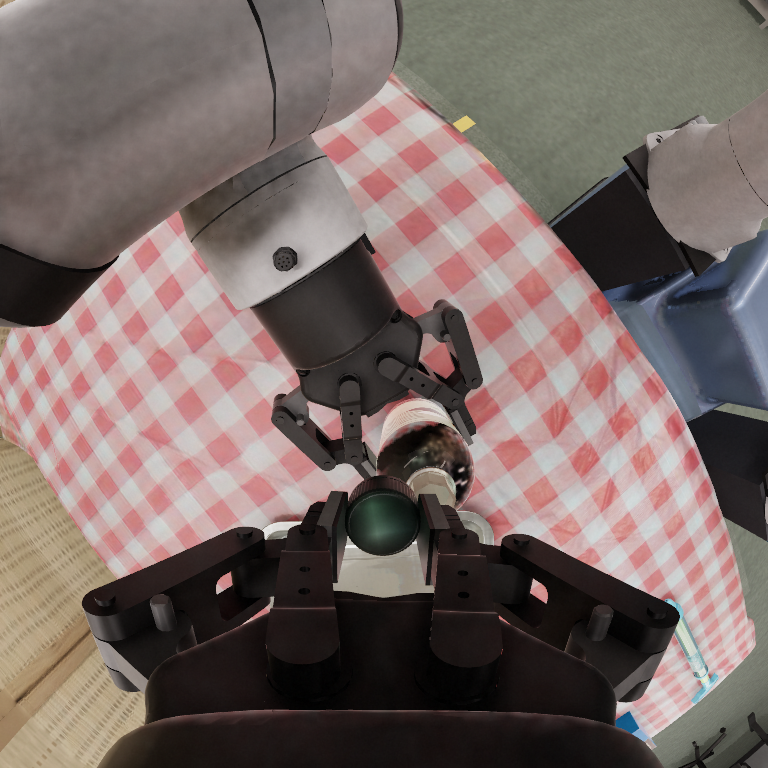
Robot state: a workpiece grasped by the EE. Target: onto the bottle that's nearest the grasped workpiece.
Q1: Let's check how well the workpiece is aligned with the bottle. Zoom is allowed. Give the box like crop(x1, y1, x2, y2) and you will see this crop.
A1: crop(240, 320, 500, 580)
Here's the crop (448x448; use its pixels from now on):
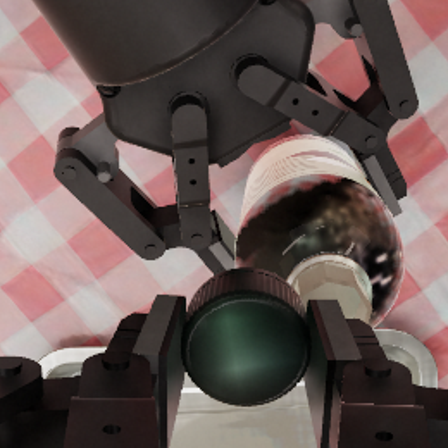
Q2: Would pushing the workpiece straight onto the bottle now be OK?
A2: Not yet. Shift the workpiece 23.1 mm right and 14.1 mm away from the camera. Then guide it straight on.
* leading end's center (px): (246, 323)
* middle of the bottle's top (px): (332, 315)
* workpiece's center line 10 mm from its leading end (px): (246, 340)
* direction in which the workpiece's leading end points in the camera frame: [0.00, -0.08, 1.00]
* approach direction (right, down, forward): [0.03, -0.09, 1.00]
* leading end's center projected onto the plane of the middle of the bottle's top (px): (250, 278)
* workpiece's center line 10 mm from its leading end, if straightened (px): (244, 340)
